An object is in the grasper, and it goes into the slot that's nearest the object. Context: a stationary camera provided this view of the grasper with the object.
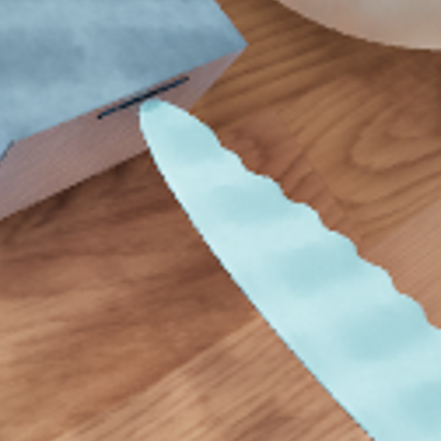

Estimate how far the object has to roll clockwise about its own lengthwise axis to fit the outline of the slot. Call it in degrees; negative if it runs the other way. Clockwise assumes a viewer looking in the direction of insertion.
-4
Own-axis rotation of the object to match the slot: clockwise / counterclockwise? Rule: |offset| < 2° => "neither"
counterclockwise
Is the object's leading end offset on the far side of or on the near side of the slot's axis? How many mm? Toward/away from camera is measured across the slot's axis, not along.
Unclear from this view: somewhere between 7 mm to the near side and 7 mm to the far side. A closer look or another angle would help.
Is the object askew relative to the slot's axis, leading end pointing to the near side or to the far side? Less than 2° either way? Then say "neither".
far side
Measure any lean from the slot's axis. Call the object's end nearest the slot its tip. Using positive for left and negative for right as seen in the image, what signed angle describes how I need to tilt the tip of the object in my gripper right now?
-4°
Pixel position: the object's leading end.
(148, 101)
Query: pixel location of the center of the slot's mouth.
(145, 96)
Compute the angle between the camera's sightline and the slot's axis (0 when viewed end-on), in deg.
76°
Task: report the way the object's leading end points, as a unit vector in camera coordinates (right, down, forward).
[-0.60, -0.66, 0.45]
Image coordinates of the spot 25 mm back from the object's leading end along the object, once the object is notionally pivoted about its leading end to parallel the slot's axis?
(212, 190)
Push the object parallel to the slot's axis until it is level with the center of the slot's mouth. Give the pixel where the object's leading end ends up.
(145, 96)
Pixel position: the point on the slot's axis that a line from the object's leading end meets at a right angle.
(149, 100)
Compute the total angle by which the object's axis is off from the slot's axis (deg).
15°
